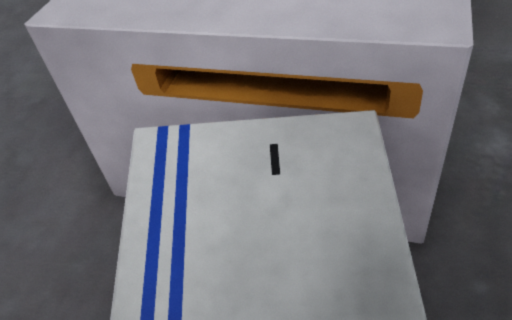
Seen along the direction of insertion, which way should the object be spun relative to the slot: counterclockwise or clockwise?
It should be spun counterclockwise.
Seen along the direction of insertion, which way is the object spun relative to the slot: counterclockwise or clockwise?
It's spun clockwise.
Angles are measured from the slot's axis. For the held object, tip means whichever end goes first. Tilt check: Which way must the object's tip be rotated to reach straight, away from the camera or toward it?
The tip must be rotated 3.2° away from the camera.
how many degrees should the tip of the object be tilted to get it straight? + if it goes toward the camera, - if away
-3.2°
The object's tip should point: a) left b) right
b
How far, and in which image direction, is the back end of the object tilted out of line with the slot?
19.7° to the right
